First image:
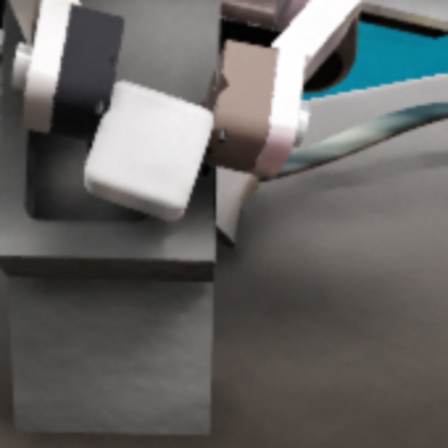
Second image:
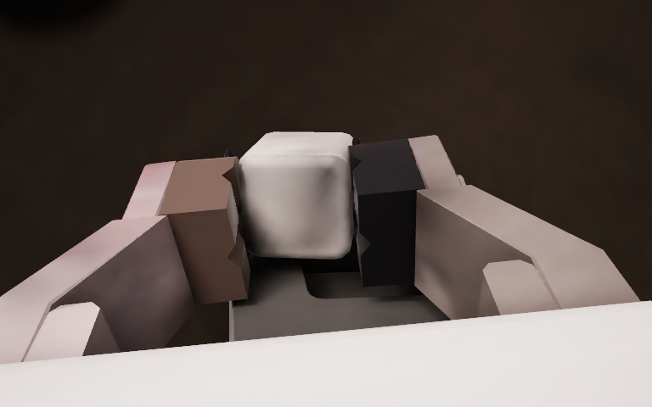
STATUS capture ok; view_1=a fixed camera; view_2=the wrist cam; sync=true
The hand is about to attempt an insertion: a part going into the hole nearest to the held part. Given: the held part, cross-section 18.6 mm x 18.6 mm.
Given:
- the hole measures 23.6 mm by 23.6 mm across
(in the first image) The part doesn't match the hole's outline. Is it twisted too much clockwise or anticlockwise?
clockwise

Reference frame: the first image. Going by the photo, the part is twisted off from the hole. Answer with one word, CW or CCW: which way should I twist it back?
CCW

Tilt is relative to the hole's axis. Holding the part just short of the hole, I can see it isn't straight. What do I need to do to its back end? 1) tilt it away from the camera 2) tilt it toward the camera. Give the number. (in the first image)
1

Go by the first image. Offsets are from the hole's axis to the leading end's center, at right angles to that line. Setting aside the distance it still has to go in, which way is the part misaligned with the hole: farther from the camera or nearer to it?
Nearer

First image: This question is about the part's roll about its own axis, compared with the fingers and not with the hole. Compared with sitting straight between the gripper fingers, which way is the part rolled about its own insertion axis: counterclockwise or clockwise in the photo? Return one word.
clockwise

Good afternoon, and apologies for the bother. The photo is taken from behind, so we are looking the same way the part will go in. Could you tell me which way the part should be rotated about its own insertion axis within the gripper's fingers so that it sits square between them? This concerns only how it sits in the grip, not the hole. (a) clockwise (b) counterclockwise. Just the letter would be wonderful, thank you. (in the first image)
b

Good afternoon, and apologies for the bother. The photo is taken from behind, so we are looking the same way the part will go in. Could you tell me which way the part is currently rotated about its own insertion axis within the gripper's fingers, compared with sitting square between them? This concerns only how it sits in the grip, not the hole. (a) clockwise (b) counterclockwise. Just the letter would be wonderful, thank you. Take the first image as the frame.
a

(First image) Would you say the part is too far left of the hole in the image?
No

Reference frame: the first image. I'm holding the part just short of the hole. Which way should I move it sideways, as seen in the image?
Left.

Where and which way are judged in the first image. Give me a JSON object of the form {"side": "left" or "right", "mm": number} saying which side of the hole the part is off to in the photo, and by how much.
{"side": "right", "mm": 10}

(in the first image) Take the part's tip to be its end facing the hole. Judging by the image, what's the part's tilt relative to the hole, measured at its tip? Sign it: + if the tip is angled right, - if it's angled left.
-3°

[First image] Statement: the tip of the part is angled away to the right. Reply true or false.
false

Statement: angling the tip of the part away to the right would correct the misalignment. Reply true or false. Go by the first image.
true
